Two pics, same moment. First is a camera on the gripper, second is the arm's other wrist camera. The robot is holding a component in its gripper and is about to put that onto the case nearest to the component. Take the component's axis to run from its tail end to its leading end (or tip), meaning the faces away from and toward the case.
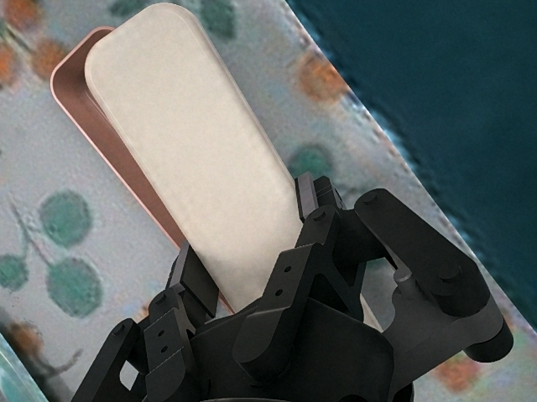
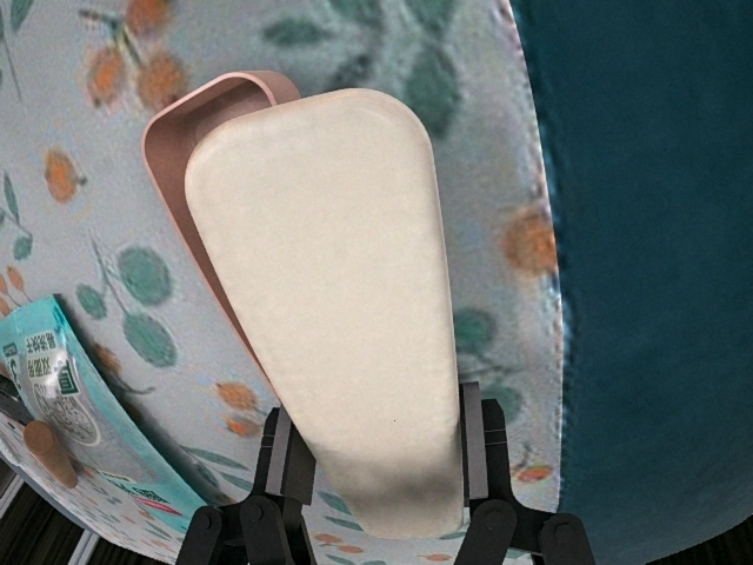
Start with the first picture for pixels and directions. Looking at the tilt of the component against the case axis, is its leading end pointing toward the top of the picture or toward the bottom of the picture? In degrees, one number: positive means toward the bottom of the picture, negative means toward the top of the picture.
-1
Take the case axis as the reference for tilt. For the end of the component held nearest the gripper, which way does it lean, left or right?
right
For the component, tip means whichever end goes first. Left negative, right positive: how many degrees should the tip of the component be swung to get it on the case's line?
4°
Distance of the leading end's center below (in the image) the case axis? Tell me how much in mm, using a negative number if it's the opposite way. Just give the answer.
3.3
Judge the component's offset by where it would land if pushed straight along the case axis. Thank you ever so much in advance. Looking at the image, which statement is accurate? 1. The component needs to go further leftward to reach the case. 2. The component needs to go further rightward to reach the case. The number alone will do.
1
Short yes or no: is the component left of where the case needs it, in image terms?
No
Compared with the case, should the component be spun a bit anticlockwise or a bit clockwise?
anticlockwise
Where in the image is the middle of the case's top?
(210, 219)
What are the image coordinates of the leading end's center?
(256, 234)
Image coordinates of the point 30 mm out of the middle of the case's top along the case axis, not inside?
(189, 239)
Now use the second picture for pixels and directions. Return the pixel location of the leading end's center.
(381, 426)
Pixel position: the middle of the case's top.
(324, 380)
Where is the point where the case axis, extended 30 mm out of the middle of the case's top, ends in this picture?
(301, 453)
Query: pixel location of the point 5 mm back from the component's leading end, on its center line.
(380, 439)
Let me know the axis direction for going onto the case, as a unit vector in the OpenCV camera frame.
[0.11, -0.51, 0.85]
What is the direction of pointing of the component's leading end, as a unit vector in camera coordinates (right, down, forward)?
[0.06, -0.55, 0.83]
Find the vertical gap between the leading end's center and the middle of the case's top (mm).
8.9
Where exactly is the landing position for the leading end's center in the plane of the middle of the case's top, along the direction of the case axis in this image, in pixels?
(384, 406)
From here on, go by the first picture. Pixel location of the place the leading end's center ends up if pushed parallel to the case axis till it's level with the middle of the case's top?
(260, 229)
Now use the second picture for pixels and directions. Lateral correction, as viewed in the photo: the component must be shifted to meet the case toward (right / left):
Left
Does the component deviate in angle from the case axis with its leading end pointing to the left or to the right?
Left
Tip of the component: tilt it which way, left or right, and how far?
4° to the right
